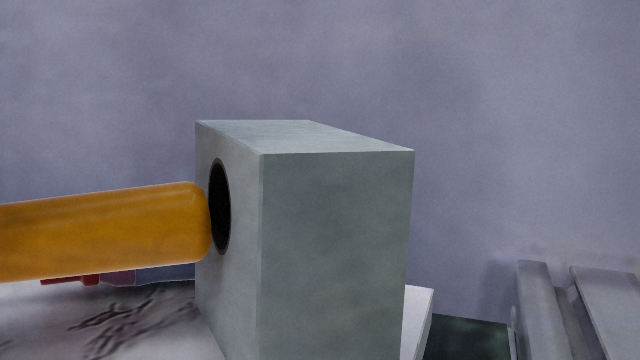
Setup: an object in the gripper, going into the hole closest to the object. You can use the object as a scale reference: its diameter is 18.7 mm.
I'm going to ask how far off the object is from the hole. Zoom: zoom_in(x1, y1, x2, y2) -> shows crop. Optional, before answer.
zoom_in(0, 40, 320, 360)
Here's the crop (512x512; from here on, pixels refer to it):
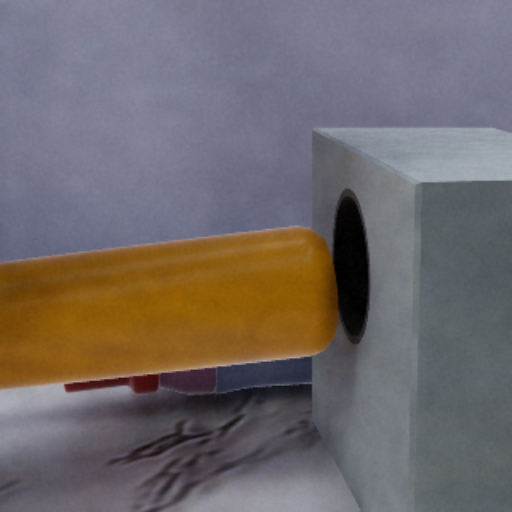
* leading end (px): (330, 287)
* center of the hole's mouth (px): (350, 266)
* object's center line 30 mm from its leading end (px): (105, 313)
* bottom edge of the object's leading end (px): (336, 345)
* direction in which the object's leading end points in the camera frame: [0.93, -0.09, 0.36]
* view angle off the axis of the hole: 76.6°
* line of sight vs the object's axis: 80.3°
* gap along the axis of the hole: 3 mm
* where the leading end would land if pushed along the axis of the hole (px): (347, 286)
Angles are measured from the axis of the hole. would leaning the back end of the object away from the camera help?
no
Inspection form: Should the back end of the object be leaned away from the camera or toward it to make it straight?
The back end should be leaned 2.4° toward the camera.
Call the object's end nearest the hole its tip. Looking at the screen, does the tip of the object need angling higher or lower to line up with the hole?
Lower
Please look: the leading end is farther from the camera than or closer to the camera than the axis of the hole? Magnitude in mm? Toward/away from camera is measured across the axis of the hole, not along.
farther, 2 mm
